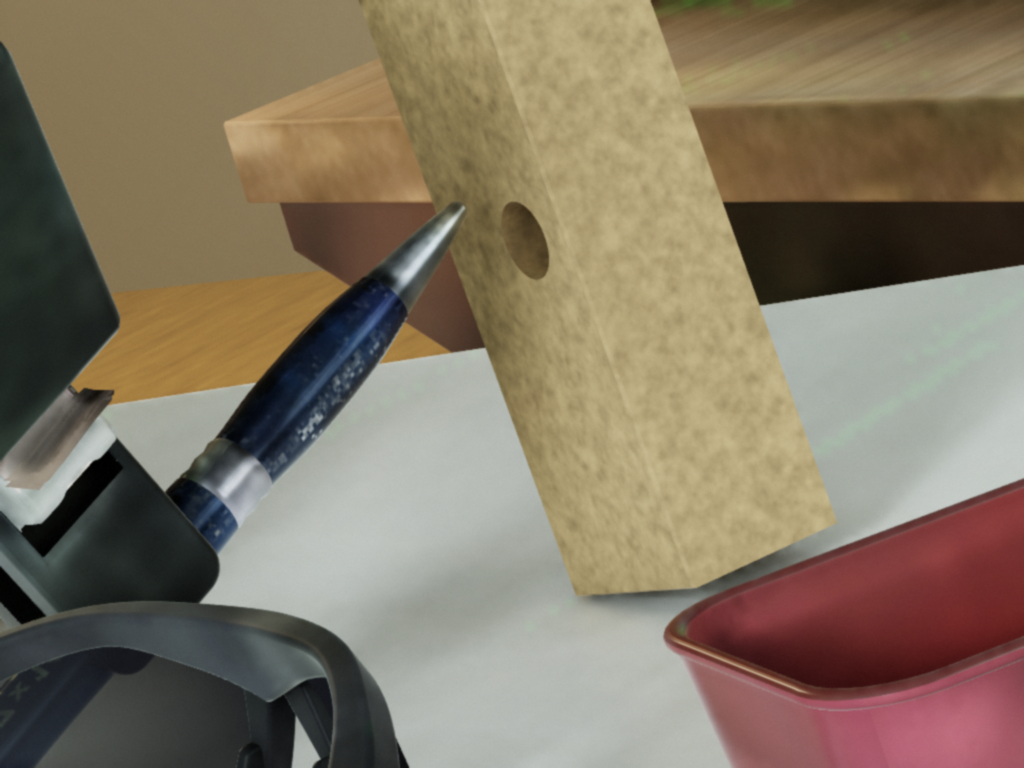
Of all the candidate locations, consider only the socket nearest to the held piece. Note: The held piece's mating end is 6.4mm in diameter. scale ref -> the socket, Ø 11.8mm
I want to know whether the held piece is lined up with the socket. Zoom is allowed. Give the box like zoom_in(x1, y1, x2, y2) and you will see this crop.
zoom_in(280, 10, 620, 350)
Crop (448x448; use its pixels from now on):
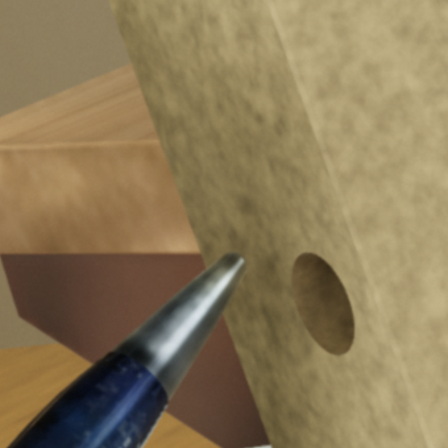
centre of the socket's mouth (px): (322, 304)
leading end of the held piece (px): (239, 258)
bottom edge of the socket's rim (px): (343, 354)
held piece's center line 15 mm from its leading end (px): (157, 355)
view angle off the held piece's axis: 64.7 deg
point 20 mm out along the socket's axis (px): (169, 365)
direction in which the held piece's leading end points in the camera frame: [0.58, -0.71, 0.40]
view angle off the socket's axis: 61.6 deg
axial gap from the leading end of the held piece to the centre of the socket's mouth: 6.1 mm
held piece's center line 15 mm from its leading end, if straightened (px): (123, 304)
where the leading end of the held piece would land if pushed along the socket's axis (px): (285, 240)
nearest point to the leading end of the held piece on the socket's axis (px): (276, 322)
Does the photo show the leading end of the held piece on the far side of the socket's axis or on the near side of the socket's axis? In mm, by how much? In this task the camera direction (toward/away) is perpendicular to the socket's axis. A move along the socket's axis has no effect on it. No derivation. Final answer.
2.6 mm to the far side
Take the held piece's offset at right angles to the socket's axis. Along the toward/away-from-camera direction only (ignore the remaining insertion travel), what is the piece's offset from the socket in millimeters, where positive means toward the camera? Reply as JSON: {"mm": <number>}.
{"mm": -2.6}
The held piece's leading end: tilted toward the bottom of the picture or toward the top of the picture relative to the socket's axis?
up
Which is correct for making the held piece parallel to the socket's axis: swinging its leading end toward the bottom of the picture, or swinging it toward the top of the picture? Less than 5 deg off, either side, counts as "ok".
down
